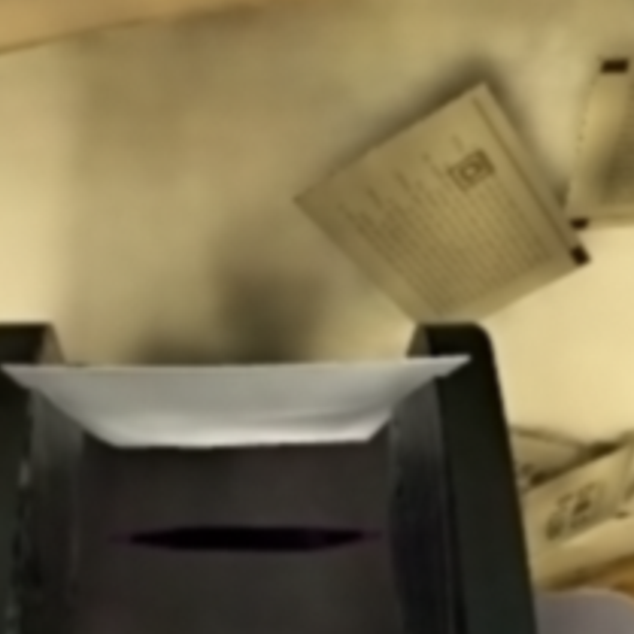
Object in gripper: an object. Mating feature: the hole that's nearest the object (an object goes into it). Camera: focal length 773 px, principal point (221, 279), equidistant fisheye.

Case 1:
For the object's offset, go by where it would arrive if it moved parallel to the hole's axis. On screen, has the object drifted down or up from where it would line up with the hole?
Up

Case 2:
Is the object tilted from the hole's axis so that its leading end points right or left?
right

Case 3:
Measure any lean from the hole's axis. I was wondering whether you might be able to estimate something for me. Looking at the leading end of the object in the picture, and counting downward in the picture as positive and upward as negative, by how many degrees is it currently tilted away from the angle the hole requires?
-9.2°

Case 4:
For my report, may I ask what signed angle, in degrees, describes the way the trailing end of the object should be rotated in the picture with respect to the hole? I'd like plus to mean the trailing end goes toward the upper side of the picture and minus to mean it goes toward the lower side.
+9.2°

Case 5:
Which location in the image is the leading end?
(243, 443)

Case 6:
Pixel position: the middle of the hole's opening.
(251, 538)

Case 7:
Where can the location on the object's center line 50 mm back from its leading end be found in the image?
(229, 386)

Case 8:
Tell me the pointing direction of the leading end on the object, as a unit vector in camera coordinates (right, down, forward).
[0.05, 0.31, 0.95]

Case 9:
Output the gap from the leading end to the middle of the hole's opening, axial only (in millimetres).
10 mm

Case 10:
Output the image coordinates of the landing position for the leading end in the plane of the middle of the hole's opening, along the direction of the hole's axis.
(229, 458)

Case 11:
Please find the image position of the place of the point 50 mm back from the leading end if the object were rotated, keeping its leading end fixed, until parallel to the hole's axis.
(371, 307)

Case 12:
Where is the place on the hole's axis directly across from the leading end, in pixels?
(268, 529)

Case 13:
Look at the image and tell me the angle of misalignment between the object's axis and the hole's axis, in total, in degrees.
18.0°
